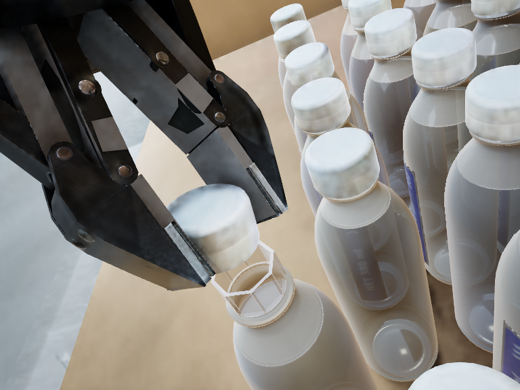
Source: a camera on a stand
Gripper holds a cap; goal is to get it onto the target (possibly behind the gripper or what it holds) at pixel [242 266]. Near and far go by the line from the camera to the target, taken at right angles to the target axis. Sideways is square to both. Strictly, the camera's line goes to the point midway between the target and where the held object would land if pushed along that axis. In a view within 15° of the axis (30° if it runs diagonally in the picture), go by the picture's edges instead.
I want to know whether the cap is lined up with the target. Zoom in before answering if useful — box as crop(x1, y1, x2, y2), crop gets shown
crop(150, 180, 300, 330)
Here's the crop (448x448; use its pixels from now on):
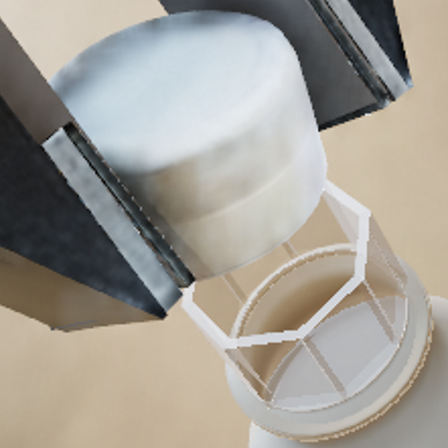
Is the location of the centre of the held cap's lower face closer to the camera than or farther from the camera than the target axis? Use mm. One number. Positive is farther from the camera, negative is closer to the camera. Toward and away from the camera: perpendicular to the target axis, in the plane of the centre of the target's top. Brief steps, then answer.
Lower end at (199, 195), target at (275, 258)
Gap along the axis ≈ 13.0 mm
Pushed straight on, it lands at (243, 257)
Its miss has a component of 18.8 px farther from the camera
Scale that way ≈ 5.53 px/mm
Offset = 18.8 / 5.53 = 3.4 mm
=> 3.4
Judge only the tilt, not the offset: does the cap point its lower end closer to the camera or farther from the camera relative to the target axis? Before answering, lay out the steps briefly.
Lower end at (199, 195)
10 mm back along its center line: (177, 130)
If it were straight, that would be at (162, 143)
The difference has a component of 4.1 px farther from the camera
At about 5.17 px/mm, that's 4.1 / 5.17 = 0.8 mm
Its rear end leans asin(0.8 / 10) = 5° that way, so its lower end points closer to the camera
=> closer
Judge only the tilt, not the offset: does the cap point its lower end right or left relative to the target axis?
left
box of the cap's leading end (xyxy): [72, 118, 328, 289]
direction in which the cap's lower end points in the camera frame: [0.21, 0.84, 0.50]
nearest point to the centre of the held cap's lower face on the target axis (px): (233, 195)
